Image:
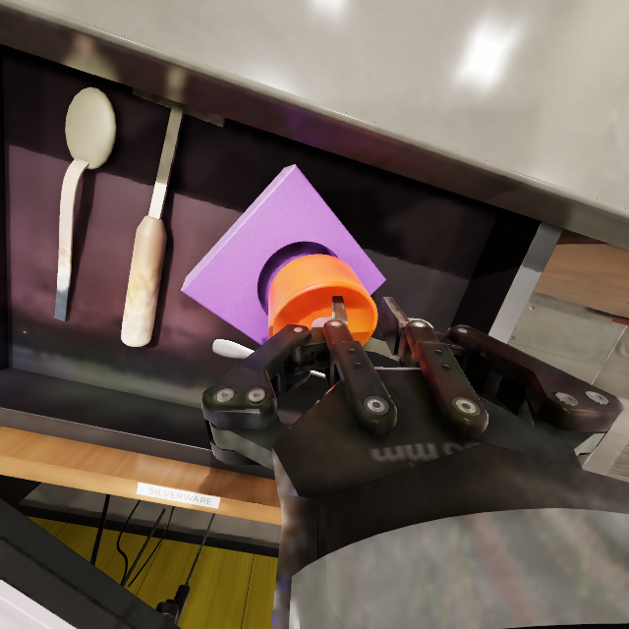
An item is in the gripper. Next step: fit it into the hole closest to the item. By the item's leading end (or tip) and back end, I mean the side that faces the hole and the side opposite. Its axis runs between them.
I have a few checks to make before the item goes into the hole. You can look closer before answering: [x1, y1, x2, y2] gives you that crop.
[220, 210, 380, 370]
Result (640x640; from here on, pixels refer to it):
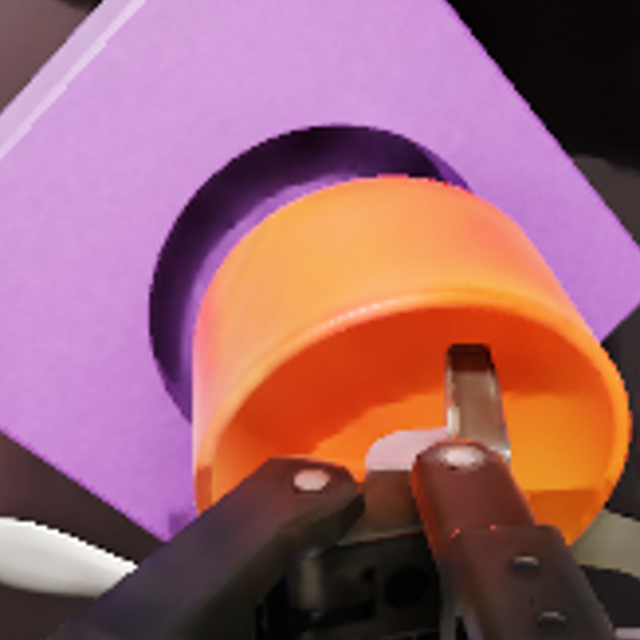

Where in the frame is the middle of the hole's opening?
(333, 311)

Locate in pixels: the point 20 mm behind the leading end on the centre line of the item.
(398, 414)

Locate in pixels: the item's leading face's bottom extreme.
(367, 463)

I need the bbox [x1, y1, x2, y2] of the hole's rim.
[148, 124, 499, 473]

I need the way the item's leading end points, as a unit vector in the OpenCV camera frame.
[-0.18, -0.64, 0.75]

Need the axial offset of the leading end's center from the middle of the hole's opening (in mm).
7.6 mm

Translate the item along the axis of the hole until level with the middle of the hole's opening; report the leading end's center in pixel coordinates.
(359, 317)

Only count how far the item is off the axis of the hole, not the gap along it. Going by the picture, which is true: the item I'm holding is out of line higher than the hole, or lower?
lower

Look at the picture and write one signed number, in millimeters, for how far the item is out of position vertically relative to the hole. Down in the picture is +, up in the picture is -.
+1.5 mm

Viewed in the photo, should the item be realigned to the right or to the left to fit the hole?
Left

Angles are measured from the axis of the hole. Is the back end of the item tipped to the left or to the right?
left

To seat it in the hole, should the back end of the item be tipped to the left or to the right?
right

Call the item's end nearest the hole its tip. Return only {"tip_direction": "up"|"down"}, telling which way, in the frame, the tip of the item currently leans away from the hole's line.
{"tip_direction": "up"}

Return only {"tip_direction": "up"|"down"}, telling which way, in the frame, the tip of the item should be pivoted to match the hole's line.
{"tip_direction": "down"}

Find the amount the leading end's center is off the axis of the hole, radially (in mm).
4.8 mm
